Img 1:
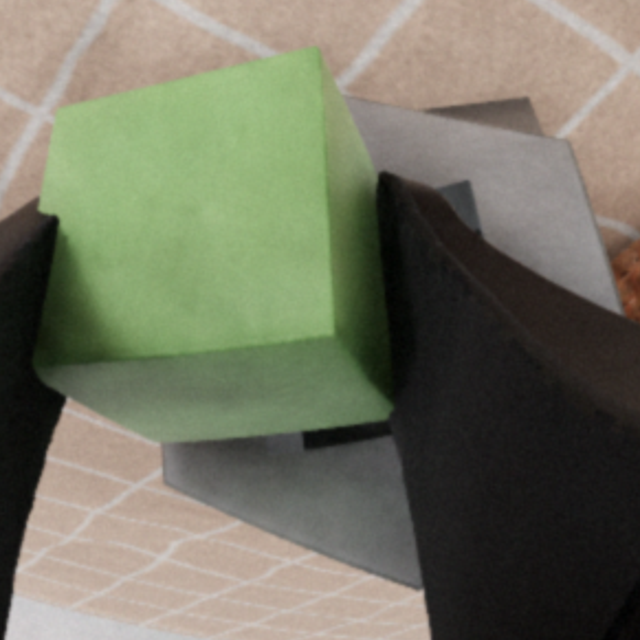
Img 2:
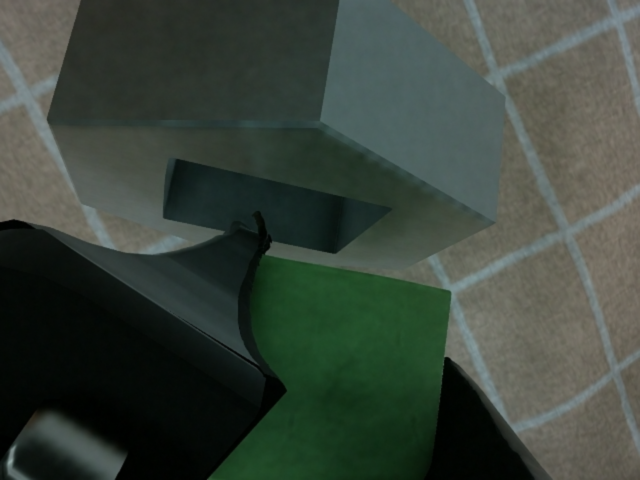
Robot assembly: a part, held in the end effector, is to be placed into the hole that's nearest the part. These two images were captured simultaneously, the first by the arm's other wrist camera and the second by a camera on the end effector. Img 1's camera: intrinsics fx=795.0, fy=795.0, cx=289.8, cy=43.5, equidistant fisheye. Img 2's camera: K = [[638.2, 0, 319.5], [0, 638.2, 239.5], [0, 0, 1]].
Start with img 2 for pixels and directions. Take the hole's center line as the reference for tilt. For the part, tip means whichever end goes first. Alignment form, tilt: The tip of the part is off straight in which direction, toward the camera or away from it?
The tip is off straight by 5° toward the camera.
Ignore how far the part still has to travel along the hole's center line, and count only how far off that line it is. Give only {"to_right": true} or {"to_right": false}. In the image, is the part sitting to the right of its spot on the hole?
{"to_right": true}
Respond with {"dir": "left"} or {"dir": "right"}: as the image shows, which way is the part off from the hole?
{"dir": "right"}
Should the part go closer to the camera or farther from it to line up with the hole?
Closer
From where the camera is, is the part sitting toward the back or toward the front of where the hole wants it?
back
